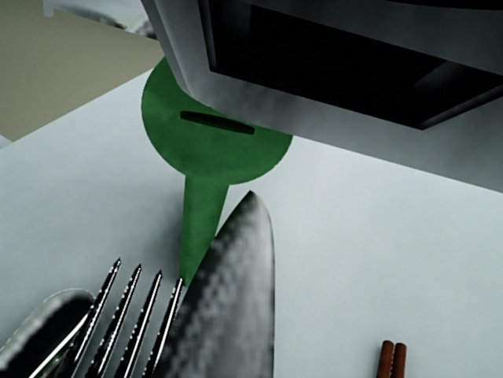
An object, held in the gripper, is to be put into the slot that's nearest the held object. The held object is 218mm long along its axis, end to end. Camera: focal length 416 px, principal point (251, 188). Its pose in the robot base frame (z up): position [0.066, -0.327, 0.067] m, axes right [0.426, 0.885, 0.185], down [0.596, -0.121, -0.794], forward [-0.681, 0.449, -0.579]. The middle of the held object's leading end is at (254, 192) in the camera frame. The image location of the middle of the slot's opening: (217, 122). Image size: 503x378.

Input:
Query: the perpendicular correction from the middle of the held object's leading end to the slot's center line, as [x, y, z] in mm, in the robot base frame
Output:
[-6.1, -10.1, 10.1]
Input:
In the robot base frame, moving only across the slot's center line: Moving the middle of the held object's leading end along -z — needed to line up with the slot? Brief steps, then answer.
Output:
Move right ≈ -12.2 mm, along [0.52, 0.85, -0.04]
Move to the far side ≈ -9.6 mm, along [-0.02, -0.04, -1.00]
z: -12.2 × -0.04 + -9.6 × -1.0 = 10.1 mm
=> No
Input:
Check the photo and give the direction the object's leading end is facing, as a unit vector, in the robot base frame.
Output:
[-0.84, 0.54, 0.01]
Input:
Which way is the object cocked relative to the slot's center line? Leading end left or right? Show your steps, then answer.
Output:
Leading end at (254, 192)
30 mm back along its center line: (233, 296)
If it were straight, that would be at (238, 295)
The difference has a component of 4.7 px left
At about 5.9 px/mm, that's 4.7 / 5.9 = 0.8 mm
Its rear end leans asin(0.8 / 30) = 2° that way, so its leading end points right
=> Right
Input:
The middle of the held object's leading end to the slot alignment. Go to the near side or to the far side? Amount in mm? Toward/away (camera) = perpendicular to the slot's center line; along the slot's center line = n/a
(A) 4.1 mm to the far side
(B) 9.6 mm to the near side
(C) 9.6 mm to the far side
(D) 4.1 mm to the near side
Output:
B
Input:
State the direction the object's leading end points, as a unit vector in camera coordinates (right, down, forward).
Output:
[0.12, -0.58, 0.81]
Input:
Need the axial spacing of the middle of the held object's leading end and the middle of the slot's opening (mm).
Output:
10.3 mm
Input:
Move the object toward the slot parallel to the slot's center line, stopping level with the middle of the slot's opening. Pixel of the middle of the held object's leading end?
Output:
(258, 168)
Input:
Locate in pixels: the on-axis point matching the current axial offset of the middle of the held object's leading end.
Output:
(209, 143)
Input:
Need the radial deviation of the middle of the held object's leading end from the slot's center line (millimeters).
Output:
15.5 mm
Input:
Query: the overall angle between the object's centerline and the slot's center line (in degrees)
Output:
2°
